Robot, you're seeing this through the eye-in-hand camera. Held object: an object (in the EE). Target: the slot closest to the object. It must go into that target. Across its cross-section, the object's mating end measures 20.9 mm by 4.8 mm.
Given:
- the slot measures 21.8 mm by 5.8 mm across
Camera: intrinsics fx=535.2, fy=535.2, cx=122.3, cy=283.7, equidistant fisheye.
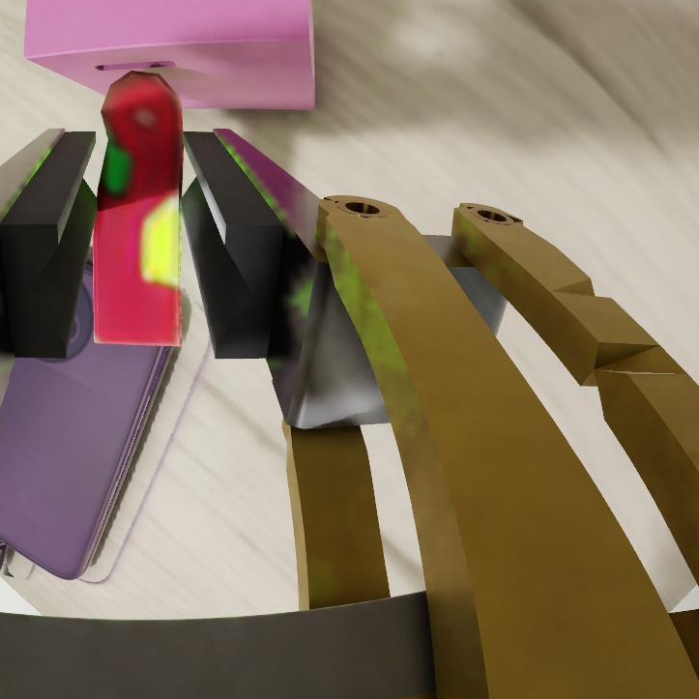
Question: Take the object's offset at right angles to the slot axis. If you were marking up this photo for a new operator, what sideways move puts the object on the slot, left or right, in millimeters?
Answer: Left, 1.9 mm
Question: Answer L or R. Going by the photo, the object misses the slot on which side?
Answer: R
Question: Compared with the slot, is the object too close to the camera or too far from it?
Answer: Too close
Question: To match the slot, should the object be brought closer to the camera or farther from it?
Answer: Farther
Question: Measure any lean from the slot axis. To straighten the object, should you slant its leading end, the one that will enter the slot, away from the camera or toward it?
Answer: away
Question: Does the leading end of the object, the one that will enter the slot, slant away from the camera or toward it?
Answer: toward
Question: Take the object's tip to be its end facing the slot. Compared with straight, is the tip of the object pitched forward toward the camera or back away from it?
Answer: The tip is pitched forward toward the camera.
